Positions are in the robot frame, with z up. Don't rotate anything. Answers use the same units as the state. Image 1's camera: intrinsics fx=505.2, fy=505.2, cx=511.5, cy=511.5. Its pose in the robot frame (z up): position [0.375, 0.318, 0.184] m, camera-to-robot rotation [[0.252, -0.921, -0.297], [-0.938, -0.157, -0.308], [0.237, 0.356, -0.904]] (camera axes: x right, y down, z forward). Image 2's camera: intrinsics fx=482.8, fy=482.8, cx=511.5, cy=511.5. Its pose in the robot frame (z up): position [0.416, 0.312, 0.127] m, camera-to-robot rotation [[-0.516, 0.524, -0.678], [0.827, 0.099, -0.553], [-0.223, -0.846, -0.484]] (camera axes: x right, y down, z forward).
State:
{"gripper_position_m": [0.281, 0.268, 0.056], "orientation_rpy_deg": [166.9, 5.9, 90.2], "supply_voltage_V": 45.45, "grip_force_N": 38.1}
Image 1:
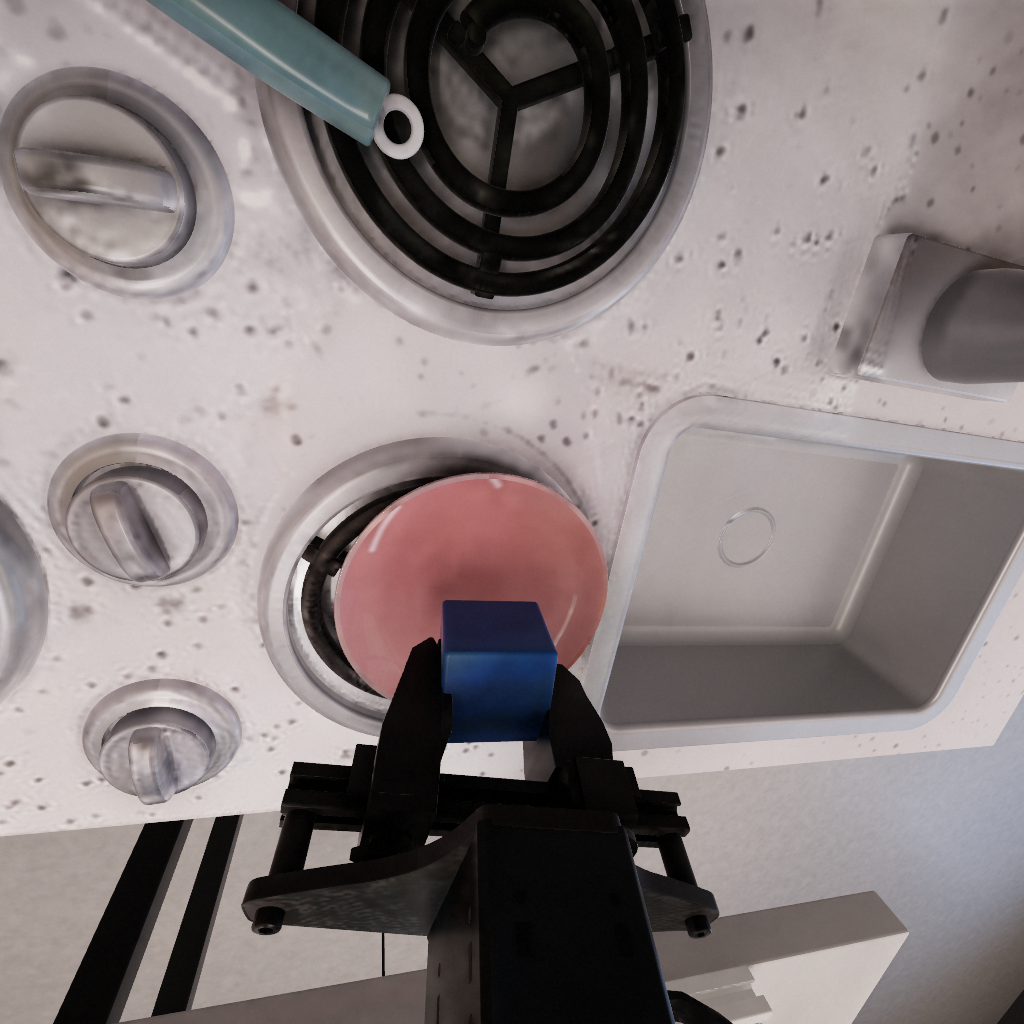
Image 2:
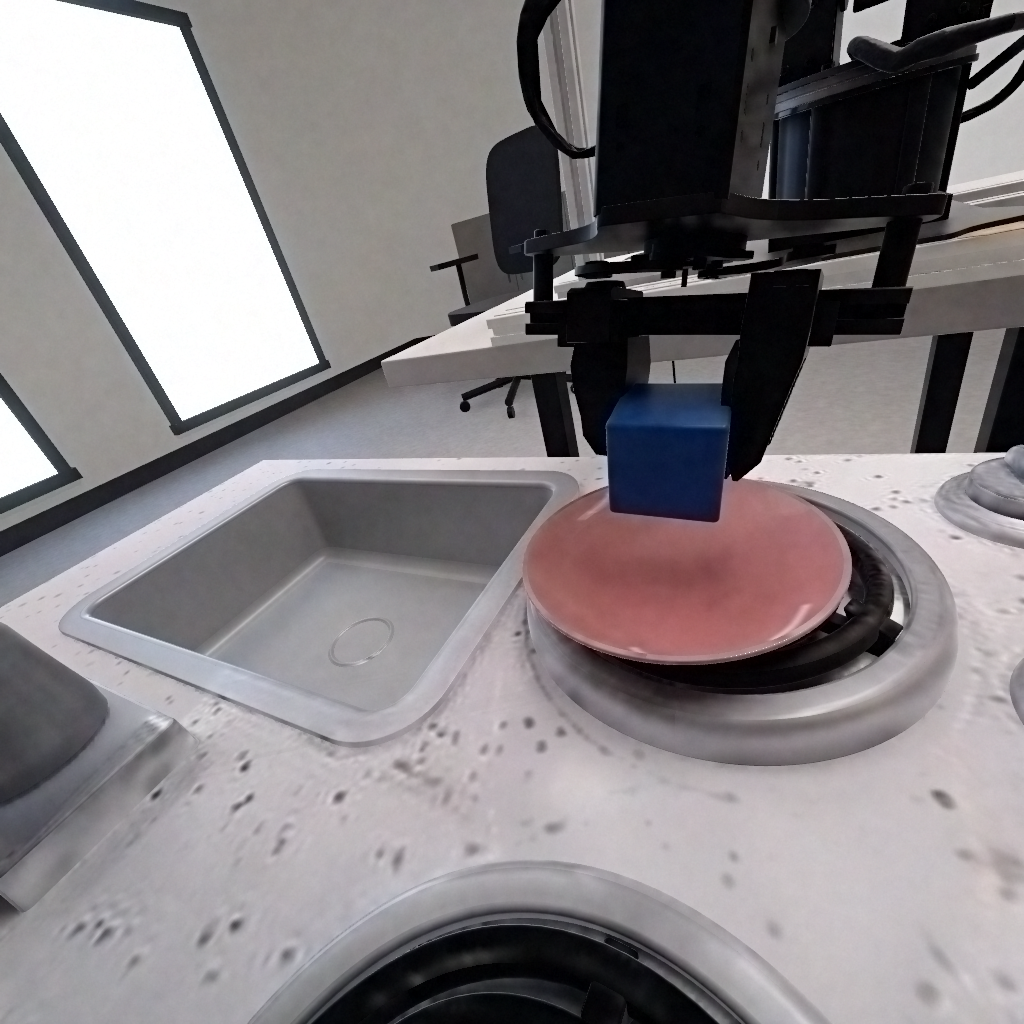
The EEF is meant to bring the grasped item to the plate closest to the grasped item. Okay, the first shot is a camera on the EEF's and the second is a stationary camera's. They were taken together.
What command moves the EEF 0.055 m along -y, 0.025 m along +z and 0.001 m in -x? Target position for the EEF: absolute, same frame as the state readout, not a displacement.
[0.280, 0.213, 0.081]

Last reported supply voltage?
45.45 V

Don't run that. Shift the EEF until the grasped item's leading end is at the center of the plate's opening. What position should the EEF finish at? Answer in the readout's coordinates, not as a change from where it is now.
[0.282, 0.267, 0.037]
